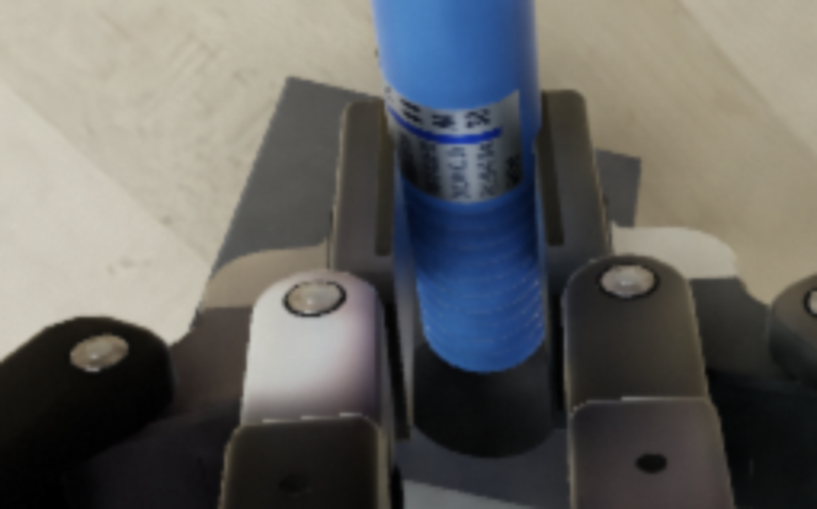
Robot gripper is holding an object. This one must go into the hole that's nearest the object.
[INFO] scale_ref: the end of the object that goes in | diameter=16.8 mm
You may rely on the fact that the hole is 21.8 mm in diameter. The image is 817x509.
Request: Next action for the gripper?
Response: Swing the object's back end 11° right and 14° away from the camera, pivoting on its leading end. Shift the object 7.7 mm towards the camera. Then guide it straight in.

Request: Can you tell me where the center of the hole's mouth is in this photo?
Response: x=480, y=392

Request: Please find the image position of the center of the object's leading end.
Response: x=486, y=319

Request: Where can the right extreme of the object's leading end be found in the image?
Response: x=548, y=329

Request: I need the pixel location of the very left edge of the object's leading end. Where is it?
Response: x=424, y=309

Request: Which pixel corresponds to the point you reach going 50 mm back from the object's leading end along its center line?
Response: x=460, y=67

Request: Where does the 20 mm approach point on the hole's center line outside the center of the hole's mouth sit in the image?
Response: x=509, y=285

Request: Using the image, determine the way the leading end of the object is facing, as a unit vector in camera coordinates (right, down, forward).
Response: [0.01, 0.54, 0.84]

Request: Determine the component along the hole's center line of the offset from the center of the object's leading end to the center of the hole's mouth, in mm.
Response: 5.6 mm

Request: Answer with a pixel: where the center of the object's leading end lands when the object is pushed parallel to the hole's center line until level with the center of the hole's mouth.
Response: x=479, y=348
